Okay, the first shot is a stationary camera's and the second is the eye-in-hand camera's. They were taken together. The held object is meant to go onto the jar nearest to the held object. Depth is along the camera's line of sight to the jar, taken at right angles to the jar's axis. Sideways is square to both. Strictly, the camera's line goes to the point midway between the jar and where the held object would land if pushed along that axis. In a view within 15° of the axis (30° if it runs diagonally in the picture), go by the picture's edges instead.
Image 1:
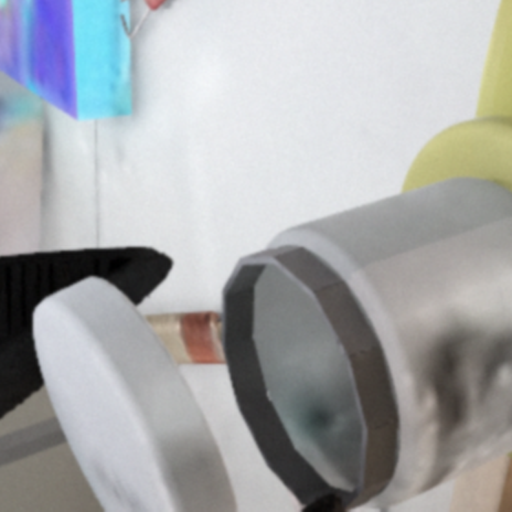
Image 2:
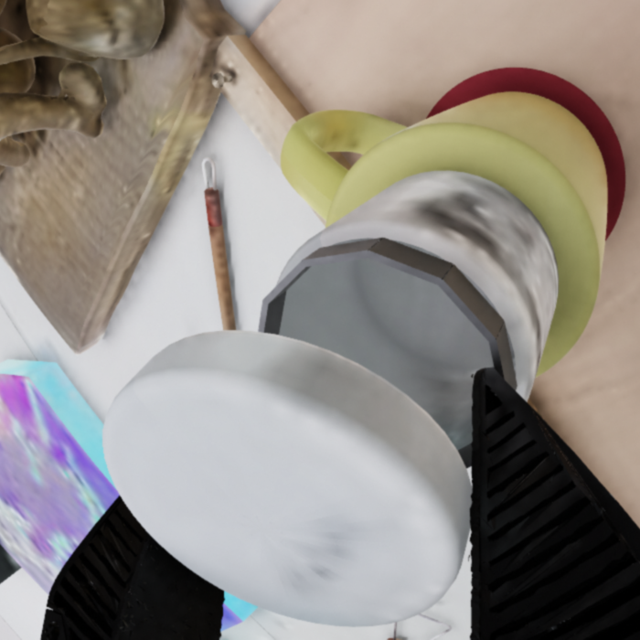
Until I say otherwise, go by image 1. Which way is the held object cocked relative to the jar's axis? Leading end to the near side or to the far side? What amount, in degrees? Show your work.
If it were straight, the held object would be seen about 70° from end-on
It's seen about 75° from end-on
Its rear end leans 75 - 70 = 5° to the far side, so its leading end points to the near side
So: 5 degrees to the near side
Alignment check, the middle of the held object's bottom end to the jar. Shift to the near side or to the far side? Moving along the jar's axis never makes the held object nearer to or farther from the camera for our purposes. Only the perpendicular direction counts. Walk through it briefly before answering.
Image 1: leading end at (154, 419), jar at (288, 384)
Image 2: leading end at (289, 481), jar at (371, 381)
Let g be the gap along the axis, d the offset away from image 1's camera, and s the offset downward in image 1
s ≈ -2.7 mm
In image 1 it looks 25.9 mm out along the axis: 0.9 g + 0.44 d = 25.9
In image 2 it looks 0.0 mm across the axis (right is positive): 0.5 d + 0.86 s = 0.0
Solving: g = 26.5 mm, d = 4.6 mm
So: Near side
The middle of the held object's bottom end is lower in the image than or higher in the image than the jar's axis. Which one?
Higher
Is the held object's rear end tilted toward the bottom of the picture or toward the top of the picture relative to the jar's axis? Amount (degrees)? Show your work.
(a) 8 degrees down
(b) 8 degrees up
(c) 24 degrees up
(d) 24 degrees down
Leading end at (154, 419)
10 mm back along its center line: (108, 445)
If it were straight, that would be at (106, 437)
The difference has a component of 7.4 px toward the bottom of the picture
At about 5.47 px/mm, that's 7.4 / 5.47 = 1.4 mm
Its rear end leans asin(1.4 / 10) = 8° that way, so its leading end points toward the top of the picture
So: a
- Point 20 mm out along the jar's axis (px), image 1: (198, 418)
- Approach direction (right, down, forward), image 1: [0.84, -0.23, 0.50]
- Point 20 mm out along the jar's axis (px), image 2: (322, 441)
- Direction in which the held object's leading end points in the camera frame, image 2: [0.35, -0.36, 0.86]
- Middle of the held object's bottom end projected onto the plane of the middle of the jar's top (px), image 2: (358, 397)
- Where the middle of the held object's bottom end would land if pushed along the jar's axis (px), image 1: (273, 374)
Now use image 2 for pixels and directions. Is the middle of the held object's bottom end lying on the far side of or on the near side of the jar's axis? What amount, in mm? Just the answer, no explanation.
5.4 mm to the far side
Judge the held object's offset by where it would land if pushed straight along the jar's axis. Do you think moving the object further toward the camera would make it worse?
No
